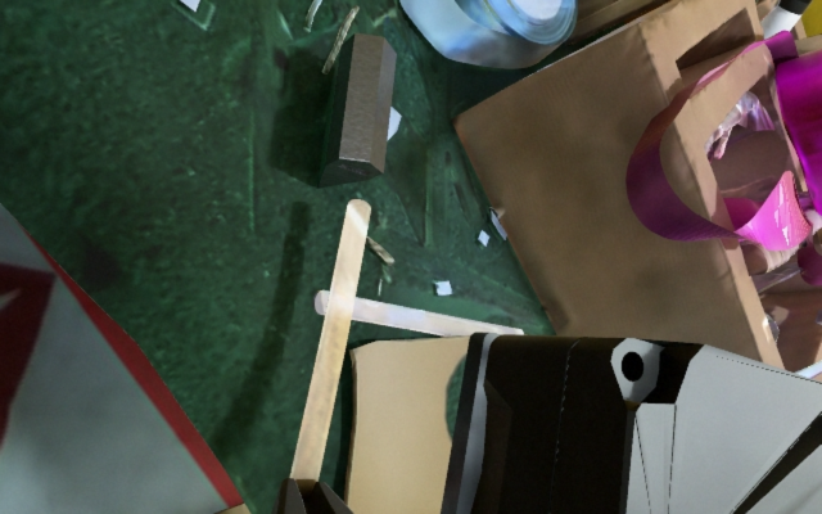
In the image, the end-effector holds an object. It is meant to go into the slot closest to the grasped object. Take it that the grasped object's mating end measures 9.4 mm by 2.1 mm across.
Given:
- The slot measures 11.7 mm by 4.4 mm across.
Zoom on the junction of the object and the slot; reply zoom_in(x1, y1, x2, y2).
zoom_in(260, 140, 430, 310)
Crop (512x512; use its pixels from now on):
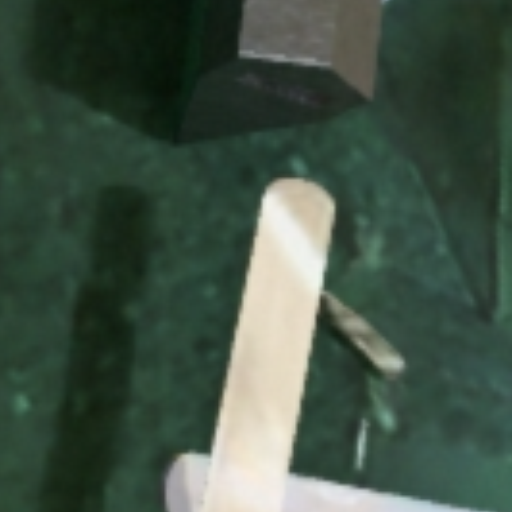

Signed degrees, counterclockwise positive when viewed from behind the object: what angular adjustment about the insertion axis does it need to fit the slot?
-23

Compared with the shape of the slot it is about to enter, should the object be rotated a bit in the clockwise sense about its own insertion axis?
Yes

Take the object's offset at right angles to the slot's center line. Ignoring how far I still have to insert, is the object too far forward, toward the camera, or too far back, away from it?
It's too far back.

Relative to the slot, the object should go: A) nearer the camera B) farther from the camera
A

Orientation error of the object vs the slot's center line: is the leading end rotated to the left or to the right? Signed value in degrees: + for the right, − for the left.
5

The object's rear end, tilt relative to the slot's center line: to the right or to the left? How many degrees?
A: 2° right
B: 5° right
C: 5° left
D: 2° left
C
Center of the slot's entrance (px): [284, 89]
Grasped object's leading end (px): [303, 182]
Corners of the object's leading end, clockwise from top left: [274, 172], [333, 187], [331, 192], [272, 178]
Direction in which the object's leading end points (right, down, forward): [0.17, -0.95, 0.26]
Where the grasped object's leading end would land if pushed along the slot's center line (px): [312, 102]
